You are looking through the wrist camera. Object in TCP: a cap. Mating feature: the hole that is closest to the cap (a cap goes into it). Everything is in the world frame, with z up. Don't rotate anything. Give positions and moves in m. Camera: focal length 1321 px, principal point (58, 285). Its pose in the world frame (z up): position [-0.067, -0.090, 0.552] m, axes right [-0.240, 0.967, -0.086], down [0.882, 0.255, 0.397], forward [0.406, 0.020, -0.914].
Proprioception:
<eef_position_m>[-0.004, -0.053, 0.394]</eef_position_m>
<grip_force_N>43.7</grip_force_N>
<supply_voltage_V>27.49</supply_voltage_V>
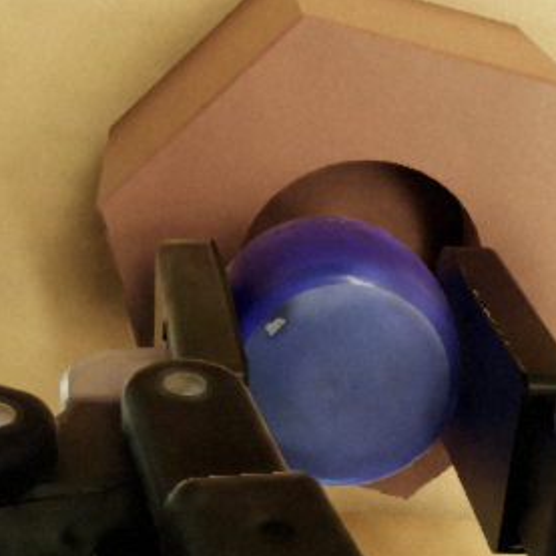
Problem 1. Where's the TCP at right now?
[-0.004, -0.053, 0.394]
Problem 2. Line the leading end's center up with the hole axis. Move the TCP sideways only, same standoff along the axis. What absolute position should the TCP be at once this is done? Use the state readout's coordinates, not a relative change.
[-0.011, -0.050, 0.394]
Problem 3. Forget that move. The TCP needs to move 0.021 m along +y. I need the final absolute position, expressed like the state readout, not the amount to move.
[-0.004, -0.032, 0.394]
